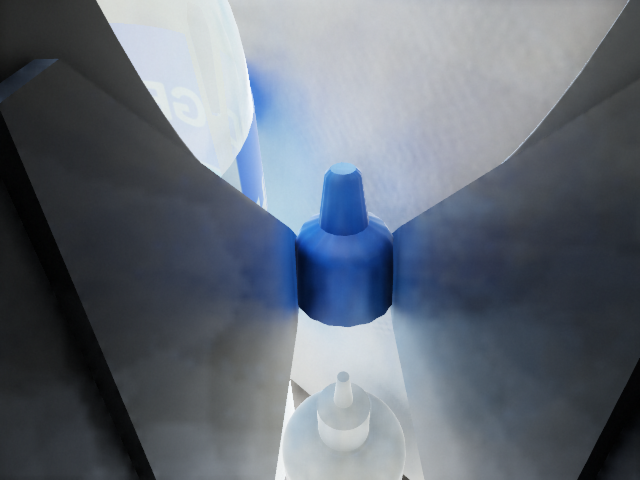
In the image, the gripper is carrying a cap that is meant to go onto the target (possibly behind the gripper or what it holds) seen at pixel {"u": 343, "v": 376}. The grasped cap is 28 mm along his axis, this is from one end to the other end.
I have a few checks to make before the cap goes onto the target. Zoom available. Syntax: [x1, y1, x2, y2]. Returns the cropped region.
[170, 60, 500, 390]
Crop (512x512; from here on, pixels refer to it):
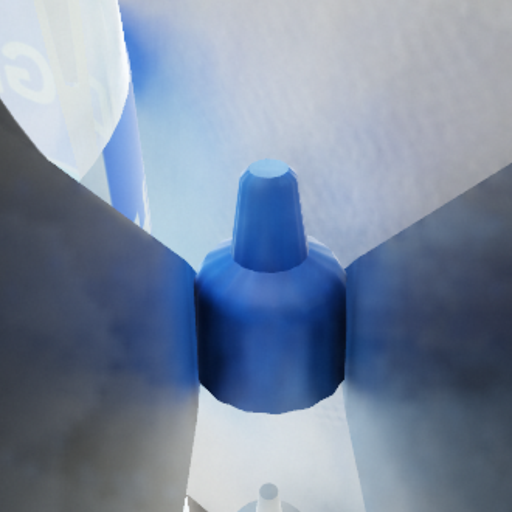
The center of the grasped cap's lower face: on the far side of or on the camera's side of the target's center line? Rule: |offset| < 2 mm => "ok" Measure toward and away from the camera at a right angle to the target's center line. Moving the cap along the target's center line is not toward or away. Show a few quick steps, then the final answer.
Lower end at (271, 359), target at (268, 491)
Gap along the axis ≈ 31.9 mm
Pushed straight on, it lands at (271, 490)
Its miss has a component of 1.3 px away from the camera
Scale that way ≈ 5.63 px/mm
Offset = 1.3 / 5.63 = 0.2 mm
=> ok
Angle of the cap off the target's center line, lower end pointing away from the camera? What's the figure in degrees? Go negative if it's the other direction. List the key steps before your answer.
If it were straight, the cap would be seen about 40° from end-on
It's seen about 49° from end-on
Its rear end leans 49 - 40 = 9° away from the camera, so its lower end points towards the camera
=> -9
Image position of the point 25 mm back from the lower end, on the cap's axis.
(268, 191)
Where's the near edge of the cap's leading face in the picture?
(271, 414)
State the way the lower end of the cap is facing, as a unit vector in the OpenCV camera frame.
[0.04, 0.81, 0.58]
